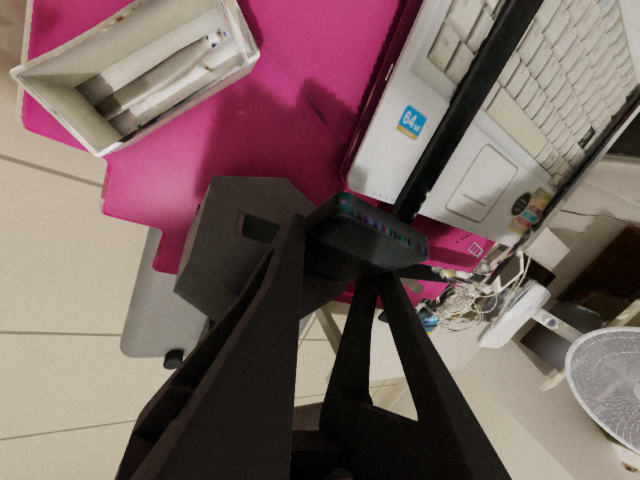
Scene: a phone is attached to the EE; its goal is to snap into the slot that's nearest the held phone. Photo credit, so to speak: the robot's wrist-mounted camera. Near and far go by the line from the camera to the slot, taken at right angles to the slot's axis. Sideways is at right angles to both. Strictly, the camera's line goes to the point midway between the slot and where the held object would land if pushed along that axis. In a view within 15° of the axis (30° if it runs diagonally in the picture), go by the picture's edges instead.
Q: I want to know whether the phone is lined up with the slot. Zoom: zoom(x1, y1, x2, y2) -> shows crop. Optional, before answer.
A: zoom(170, 170, 420, 420)
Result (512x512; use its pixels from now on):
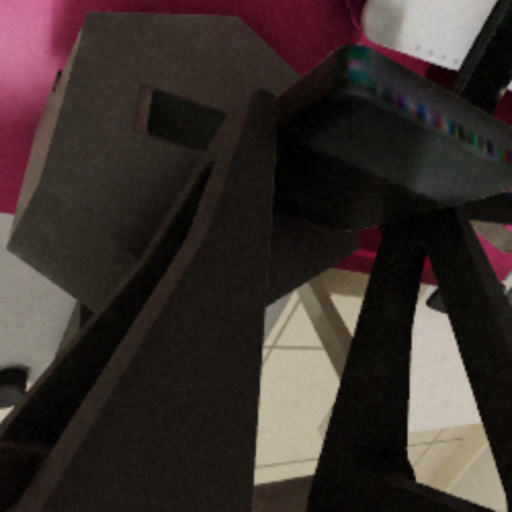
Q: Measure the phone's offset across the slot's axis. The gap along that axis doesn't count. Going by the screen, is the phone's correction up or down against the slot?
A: The correction is up on the screen.
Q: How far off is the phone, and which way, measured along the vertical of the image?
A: 19.4 mm toward the bottom
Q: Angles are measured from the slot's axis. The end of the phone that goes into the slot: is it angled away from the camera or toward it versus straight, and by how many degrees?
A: Away from the camera, 10.4°
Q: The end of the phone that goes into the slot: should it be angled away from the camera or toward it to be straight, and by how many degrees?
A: Toward the camera, 10.4°
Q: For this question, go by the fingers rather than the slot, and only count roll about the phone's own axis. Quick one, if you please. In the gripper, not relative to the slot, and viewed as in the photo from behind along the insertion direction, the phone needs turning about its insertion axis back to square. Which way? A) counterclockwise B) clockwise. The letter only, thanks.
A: B
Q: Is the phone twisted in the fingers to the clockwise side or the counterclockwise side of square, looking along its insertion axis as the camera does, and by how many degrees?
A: the counterclockwise side, 2.1 degrees
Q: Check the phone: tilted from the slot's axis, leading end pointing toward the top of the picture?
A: yes
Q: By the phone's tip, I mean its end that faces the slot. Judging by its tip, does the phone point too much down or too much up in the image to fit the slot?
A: up
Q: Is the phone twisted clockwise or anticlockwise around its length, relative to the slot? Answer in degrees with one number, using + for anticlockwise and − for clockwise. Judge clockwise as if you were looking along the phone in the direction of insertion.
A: -5.9
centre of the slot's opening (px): [235, 138]
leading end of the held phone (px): [283, 196]
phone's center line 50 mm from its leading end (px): [434, 126]
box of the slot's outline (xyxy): [145, 89, 307, 180]
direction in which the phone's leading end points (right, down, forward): [-0.54, 0.32, 0.78]
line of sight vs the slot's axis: 42.7°
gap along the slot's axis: 5.2 mm
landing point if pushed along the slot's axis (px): [272, 204]
